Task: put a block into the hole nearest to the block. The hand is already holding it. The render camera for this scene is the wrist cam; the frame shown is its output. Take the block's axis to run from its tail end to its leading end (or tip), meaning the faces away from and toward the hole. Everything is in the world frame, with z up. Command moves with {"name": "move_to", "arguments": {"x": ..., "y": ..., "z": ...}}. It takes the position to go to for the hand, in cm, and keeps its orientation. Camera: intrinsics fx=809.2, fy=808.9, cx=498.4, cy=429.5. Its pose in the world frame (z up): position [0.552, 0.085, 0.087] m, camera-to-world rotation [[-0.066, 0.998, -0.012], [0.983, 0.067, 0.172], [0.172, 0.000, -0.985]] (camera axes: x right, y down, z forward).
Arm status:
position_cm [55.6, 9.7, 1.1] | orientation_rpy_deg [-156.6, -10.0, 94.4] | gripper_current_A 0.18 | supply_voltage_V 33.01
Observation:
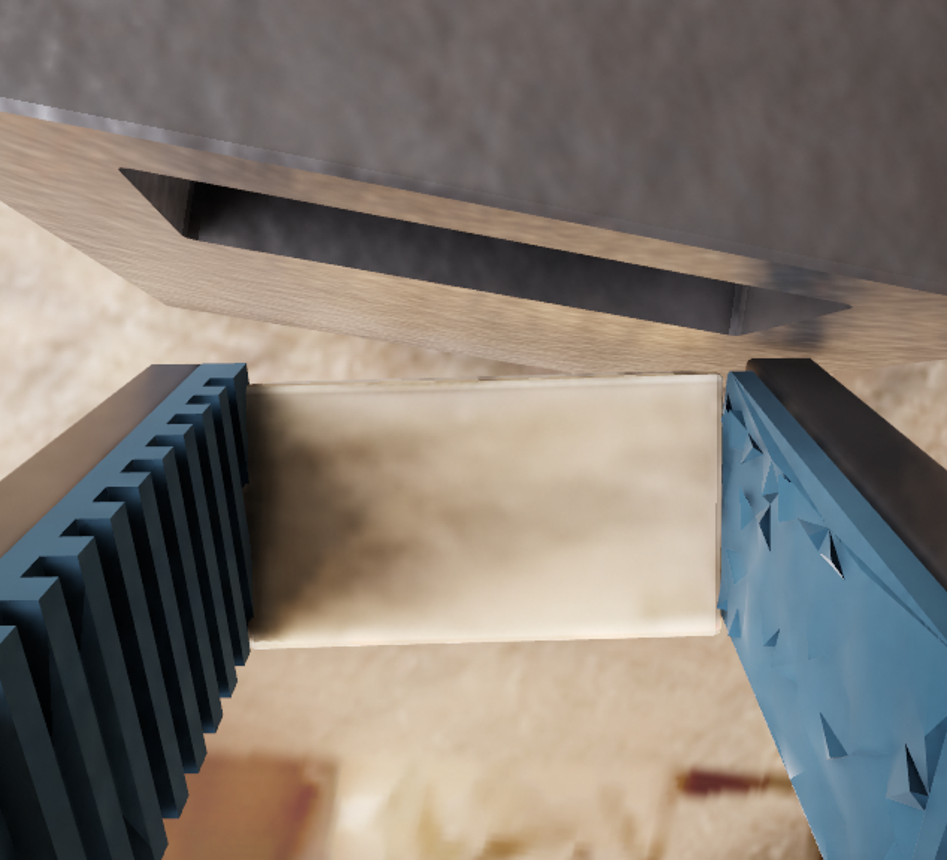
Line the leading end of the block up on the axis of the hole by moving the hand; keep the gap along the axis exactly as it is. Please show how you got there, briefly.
Now at [55.6, 9.7, 1.1]
Move by [0.0, -0.3, 2.1]
x: 55.6 + 0.0 = 55.6
y: 9.7 - 0.3 = 9.4
z: 1.1 + 2.1 = 3.2
=> {"name": "move_to", "arguments": {"x": 55.6, "y": 9.4, "z": 3.2}}
